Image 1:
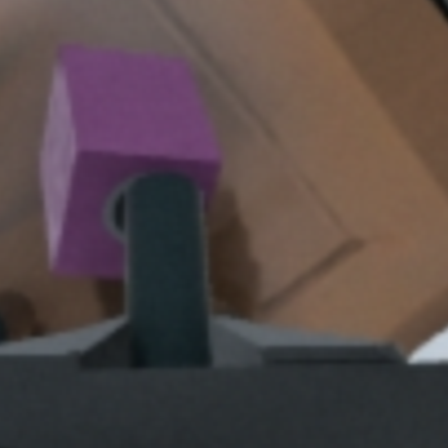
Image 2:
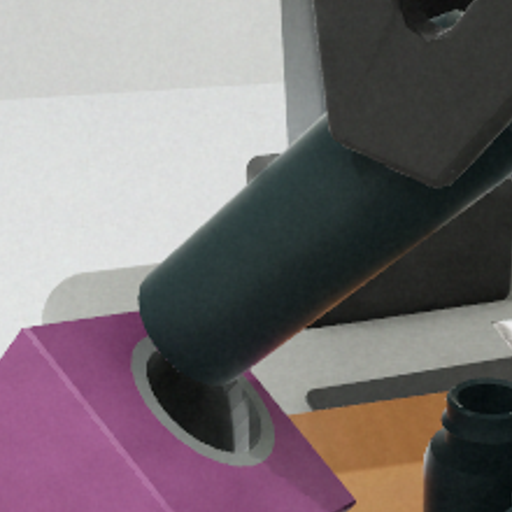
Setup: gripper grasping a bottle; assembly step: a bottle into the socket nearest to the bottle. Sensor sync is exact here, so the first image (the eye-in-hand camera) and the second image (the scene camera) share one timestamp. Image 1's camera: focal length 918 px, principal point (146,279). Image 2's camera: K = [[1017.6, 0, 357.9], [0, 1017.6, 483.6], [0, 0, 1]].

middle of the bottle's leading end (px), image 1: (163,195)
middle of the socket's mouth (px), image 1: (151,210)
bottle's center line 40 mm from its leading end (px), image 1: (169,332)
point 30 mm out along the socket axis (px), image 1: (171,291)
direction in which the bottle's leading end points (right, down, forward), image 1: [-0.02, -0.79, 0.61]
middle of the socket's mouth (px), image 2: (206,398)
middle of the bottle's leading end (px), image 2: (190,329)
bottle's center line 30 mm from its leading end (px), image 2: (338,208)
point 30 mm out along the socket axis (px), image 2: (338,249)
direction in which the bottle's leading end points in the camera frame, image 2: [-0.70, 0.41, 0.58]
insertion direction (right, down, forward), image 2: [-0.64, 0.59, 0.49]
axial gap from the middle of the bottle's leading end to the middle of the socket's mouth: 5 mm
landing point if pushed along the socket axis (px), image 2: (171,352)
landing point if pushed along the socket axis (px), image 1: (160,183)

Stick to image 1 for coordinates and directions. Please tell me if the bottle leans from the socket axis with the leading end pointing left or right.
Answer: right

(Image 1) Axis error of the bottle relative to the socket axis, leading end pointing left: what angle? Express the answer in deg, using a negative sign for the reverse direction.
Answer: -9

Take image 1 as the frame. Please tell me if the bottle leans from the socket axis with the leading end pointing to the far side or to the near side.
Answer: near side

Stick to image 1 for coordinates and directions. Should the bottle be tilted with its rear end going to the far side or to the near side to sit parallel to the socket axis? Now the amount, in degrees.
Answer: near side, 8°

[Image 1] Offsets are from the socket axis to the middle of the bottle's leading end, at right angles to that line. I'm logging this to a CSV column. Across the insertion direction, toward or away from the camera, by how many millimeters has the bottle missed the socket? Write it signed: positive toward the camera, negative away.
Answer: 8

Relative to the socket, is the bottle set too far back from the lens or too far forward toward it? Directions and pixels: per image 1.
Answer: Too far forward toward the lens, 8 mm.

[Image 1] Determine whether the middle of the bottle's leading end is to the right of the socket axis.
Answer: yes

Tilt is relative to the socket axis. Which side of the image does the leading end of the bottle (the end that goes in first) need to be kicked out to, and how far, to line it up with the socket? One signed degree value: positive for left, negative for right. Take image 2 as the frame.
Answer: -9°
